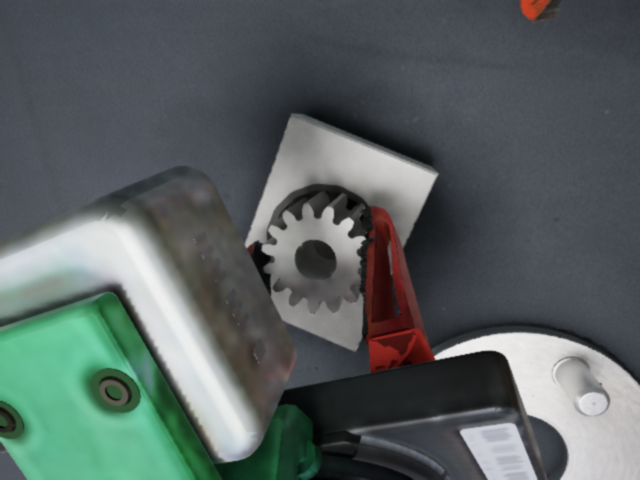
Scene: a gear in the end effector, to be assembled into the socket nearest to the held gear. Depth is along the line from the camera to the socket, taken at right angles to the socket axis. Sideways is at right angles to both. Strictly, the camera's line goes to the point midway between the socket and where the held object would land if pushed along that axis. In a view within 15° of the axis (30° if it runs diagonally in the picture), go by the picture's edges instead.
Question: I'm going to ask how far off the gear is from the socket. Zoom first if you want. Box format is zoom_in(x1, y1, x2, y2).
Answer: zoom_in(230, 140, 460, 370)
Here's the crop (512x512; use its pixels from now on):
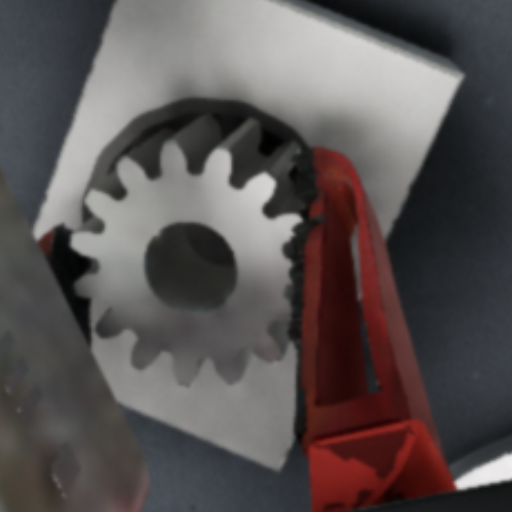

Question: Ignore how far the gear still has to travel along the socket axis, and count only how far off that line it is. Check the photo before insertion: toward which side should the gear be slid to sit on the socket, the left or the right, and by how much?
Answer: The left, 2.6 mm

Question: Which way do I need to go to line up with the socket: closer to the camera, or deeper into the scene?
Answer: Deeper into the scene.

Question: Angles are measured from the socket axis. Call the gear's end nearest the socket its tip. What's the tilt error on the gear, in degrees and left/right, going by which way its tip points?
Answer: 5° right

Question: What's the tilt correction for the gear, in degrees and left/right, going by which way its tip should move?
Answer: 5° left

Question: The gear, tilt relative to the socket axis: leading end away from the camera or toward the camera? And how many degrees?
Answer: Toward, 4 degrees

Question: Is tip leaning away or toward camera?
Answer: toward

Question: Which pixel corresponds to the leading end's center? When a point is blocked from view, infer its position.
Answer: [224, 226]

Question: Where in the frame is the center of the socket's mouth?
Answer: [208, 227]

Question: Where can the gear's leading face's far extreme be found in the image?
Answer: [178, 319]

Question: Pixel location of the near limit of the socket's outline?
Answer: [259, 124]

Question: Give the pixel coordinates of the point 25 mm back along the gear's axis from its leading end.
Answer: [190, 267]

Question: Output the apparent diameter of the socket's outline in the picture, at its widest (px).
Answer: 230 px

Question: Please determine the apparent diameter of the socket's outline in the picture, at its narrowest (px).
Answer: 220 px

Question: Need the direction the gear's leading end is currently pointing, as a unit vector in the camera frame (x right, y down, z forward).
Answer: [0.24, -0.27, 0.93]

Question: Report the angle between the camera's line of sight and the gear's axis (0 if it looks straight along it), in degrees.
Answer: 20 degrees

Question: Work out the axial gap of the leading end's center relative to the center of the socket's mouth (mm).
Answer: 4.7 mm

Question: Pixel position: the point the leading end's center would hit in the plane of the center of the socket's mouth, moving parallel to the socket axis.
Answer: [226, 220]

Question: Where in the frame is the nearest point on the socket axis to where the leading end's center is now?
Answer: [204, 233]
